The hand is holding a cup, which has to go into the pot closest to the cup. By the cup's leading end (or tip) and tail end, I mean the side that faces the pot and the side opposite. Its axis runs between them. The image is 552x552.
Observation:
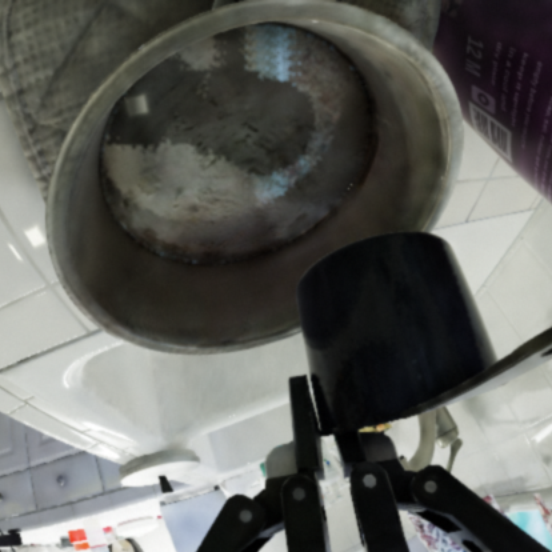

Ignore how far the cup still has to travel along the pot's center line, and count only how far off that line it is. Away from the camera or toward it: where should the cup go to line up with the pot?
Toward it
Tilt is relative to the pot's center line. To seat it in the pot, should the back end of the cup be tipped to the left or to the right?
right
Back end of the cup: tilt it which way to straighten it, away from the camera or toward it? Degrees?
Toward the camera, 6°
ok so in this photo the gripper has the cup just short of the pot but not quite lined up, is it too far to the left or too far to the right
too far to the right
